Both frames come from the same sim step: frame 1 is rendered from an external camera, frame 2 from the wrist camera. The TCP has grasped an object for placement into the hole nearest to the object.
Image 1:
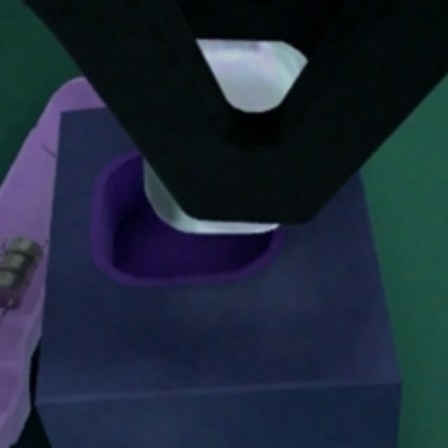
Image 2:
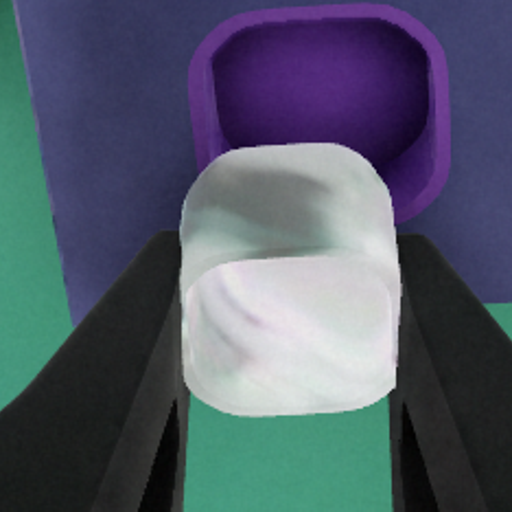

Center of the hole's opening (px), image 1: [184, 209]
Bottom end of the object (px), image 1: [221, 189]
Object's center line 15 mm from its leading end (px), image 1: [226, 99]
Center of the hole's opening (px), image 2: [320, 123]
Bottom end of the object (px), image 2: [290, 207]
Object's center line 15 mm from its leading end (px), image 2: [290, 322]
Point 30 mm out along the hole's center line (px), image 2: [322, 316]
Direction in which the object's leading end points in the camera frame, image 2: [0.00, -0.51, 0.86]
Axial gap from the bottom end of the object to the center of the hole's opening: 6.8 mm
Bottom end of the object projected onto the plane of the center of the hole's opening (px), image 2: [291, 170]
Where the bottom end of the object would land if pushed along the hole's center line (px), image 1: [225, 224]
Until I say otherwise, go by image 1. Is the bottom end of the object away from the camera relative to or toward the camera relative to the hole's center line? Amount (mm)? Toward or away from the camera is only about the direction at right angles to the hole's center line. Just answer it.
Toward, 3.7 mm
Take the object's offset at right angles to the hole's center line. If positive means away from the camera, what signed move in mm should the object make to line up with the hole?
+3.7 mm
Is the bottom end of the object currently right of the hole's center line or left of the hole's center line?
Right
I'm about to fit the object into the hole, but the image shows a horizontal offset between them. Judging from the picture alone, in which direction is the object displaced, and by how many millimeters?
Right, 5.0 mm.
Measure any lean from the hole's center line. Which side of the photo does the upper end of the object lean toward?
The right.
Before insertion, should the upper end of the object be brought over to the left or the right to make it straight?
left
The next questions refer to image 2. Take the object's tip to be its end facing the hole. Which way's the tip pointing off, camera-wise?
Toward the camera.
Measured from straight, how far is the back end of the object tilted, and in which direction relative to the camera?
7°, away from the camera
